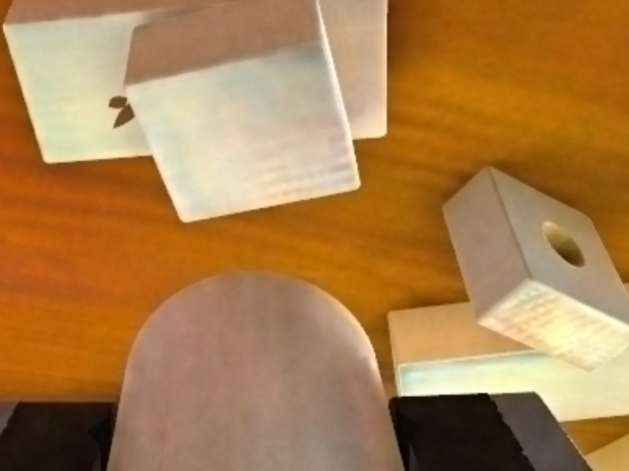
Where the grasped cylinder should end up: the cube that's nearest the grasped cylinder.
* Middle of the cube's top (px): [246, 140]
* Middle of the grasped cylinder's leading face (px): [251, 381]
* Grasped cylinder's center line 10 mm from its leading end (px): [253, 448]
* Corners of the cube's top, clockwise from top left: [119, 85], [324, 40], [363, 191], [180, 226]
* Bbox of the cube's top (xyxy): [119, 40, 363, 226]
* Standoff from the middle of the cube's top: 35.6 mm
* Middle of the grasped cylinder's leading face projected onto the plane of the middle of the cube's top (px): [245, 163]
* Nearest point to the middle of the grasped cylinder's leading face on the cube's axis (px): [254, 357]
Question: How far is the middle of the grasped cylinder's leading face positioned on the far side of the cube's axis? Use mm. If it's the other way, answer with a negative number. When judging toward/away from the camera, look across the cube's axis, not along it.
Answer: 4.7
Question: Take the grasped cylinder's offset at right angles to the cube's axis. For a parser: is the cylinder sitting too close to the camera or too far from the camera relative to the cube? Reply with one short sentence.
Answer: It is too far from the camera.
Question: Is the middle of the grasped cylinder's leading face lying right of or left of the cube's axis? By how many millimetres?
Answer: 0.4 mm left
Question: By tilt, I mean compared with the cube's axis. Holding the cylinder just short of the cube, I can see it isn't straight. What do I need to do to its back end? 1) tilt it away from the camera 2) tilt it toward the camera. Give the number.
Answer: 1
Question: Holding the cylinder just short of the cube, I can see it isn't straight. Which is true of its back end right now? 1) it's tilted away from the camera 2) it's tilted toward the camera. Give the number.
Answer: 2
